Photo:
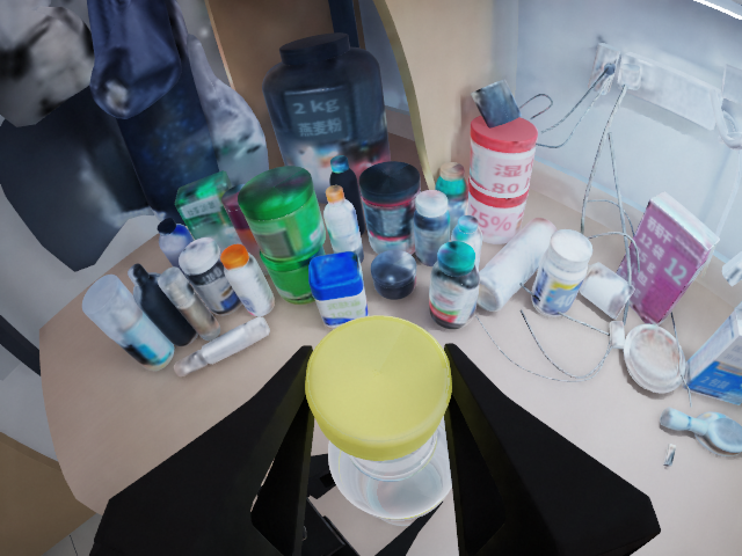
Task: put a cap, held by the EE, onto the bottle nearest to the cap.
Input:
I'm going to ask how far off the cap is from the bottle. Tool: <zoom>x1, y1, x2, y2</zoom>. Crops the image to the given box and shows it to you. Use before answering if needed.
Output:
<zoom>270, 306, 520, 556</zoom>
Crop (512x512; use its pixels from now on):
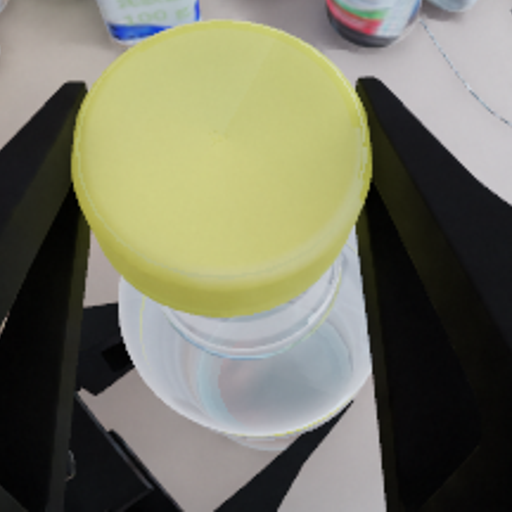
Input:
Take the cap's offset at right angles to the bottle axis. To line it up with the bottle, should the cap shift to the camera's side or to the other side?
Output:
the other side
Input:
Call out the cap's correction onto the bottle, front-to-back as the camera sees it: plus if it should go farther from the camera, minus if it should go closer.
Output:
+3 mm
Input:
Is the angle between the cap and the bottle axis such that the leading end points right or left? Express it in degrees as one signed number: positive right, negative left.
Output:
-5.8
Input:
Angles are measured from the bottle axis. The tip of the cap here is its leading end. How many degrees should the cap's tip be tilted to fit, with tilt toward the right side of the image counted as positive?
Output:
5.8°
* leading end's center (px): [222, 188]
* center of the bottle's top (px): [236, 229]
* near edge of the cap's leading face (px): [259, 314]
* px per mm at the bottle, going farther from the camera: 4.9
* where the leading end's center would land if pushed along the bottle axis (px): [238, 242]
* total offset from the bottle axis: 0.3 cm
